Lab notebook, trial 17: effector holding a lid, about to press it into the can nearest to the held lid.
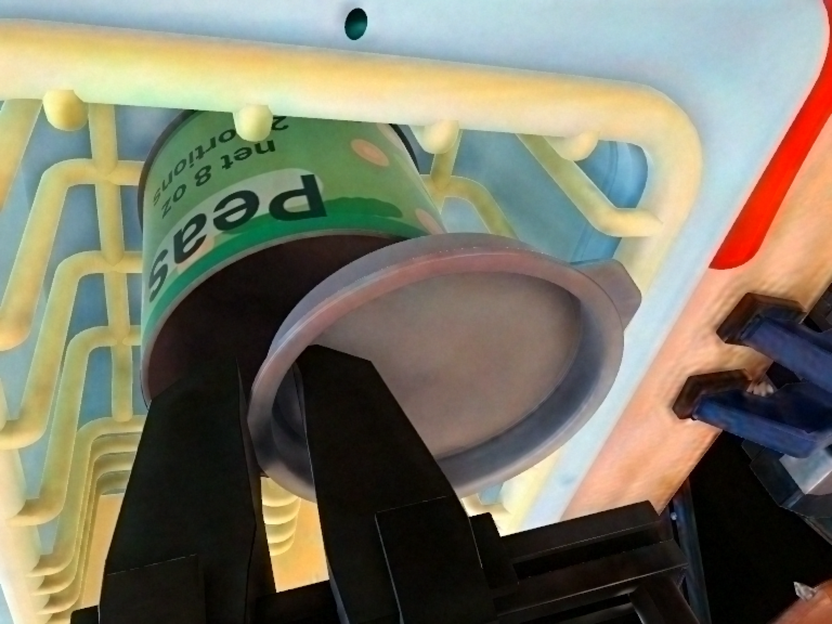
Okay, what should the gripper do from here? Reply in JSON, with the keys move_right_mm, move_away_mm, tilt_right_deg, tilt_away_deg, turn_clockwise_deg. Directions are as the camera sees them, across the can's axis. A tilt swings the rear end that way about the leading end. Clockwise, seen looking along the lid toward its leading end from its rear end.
{"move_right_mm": -18.4, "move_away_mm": -0.3, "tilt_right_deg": 1, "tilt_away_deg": -1, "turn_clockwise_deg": 0}

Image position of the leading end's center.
(428, 361)

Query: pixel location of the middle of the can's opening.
(325, 371)

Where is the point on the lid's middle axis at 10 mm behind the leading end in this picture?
(443, 403)

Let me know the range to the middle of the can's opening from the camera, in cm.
13.1 cm

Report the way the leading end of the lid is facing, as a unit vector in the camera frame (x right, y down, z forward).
[-0.25, -0.68, 0.69]

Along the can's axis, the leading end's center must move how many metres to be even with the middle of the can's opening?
0.0052 m

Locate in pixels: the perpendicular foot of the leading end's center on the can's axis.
(330, 392)

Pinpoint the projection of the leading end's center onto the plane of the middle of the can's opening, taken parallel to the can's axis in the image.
(420, 342)

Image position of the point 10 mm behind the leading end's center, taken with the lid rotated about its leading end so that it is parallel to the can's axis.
(444, 402)

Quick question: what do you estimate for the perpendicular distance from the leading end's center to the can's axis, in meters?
0.0184
